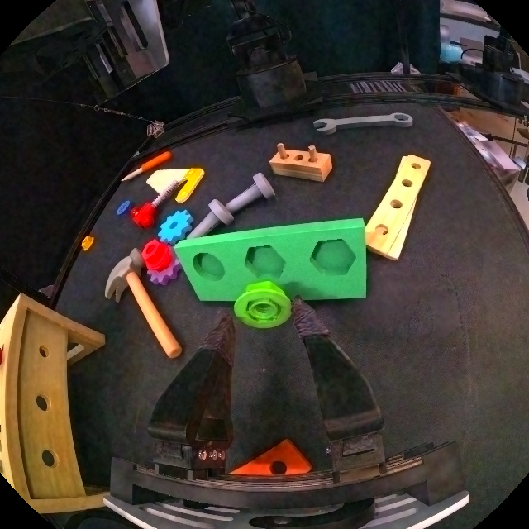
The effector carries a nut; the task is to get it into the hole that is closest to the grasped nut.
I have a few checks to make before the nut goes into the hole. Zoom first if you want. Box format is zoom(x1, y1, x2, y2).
zoom(210, 210, 330, 330)
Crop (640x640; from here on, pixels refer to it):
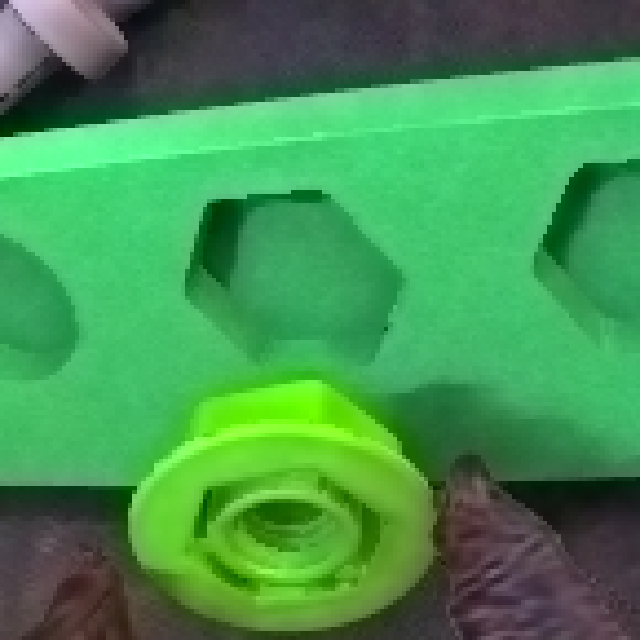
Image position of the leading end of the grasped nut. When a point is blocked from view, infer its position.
(285, 461)
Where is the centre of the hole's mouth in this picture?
(290, 286)
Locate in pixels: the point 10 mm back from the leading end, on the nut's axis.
(284, 524)
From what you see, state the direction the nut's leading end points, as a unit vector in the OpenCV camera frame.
[0.01, -0.61, 0.80]
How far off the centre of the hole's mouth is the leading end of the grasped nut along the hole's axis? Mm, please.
29 mm
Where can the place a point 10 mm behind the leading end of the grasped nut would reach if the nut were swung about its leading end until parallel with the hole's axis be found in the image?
(262, 521)
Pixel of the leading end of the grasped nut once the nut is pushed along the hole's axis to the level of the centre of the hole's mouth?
(340, 318)
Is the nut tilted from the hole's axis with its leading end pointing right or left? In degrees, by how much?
left, 14°
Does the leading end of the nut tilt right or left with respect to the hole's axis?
left
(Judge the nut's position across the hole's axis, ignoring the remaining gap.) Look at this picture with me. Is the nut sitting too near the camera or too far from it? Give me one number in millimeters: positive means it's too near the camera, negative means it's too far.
-2 mm
